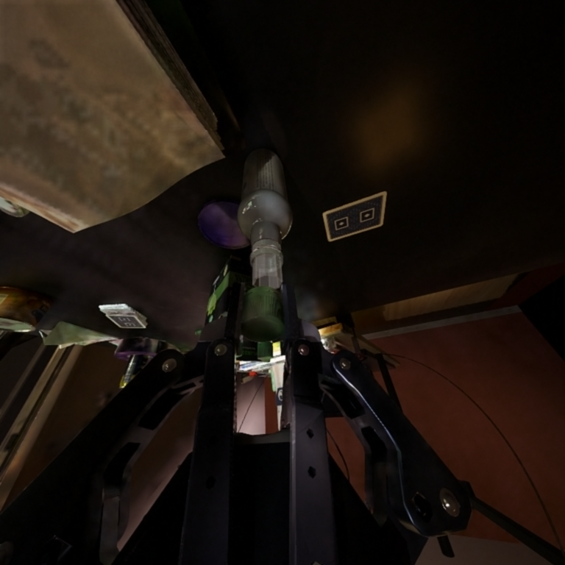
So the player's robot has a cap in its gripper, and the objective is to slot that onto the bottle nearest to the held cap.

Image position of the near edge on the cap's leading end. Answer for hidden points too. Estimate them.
x=262, y=285
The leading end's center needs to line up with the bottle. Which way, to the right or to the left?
Right
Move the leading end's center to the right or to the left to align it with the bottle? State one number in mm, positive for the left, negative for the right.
-3.2
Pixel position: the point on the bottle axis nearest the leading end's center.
x=268, y=300
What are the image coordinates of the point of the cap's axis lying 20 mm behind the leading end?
x=262, y=326
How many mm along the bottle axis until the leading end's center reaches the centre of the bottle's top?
12.9 mm
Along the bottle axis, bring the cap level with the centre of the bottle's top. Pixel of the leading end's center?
x=262, y=283
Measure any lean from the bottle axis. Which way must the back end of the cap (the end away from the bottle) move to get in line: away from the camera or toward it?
Away from the camera
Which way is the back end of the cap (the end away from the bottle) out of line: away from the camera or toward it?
Toward it
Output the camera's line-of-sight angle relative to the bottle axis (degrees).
56 degrees
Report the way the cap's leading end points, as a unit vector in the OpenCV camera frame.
[-0.08, -0.66, 0.74]
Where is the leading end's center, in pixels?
x=263, y=300
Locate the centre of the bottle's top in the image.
x=267, y=283
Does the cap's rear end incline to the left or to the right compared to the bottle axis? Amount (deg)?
Left, 1 degree
